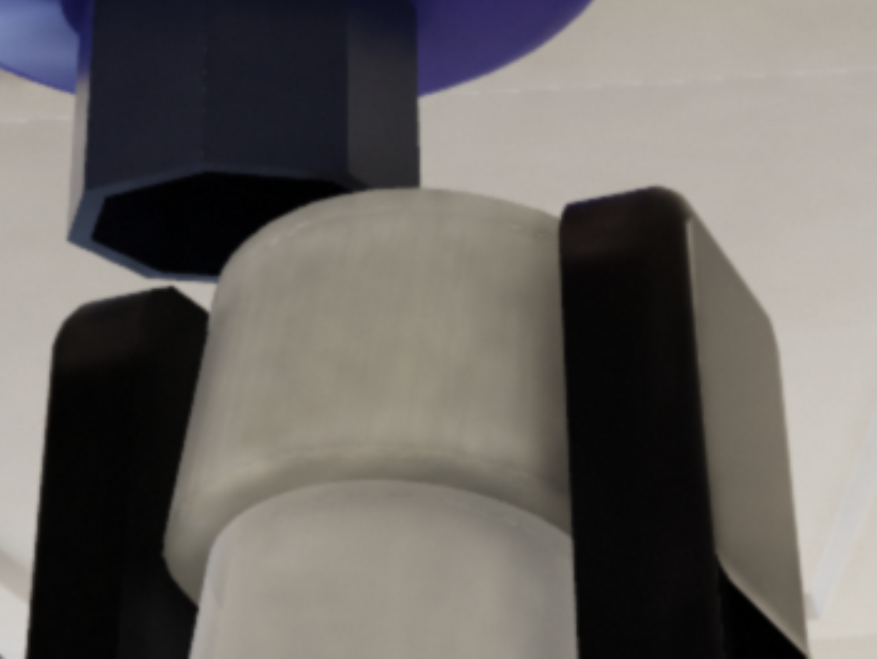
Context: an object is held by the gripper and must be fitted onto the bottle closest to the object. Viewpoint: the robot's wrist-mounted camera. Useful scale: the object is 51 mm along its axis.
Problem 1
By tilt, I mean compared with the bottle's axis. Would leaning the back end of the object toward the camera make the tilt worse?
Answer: Yes
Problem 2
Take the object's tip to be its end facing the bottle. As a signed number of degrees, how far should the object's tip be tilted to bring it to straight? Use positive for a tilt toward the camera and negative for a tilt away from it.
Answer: +19°
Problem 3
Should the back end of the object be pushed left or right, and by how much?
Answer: Right, 8°
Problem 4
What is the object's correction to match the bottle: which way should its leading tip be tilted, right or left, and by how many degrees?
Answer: Left, 8 degrees
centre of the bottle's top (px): (242, 229)
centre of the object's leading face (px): (439, 337)
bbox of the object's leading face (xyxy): [213, 185, 671, 468]
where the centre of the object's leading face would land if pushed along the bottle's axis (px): (436, 226)
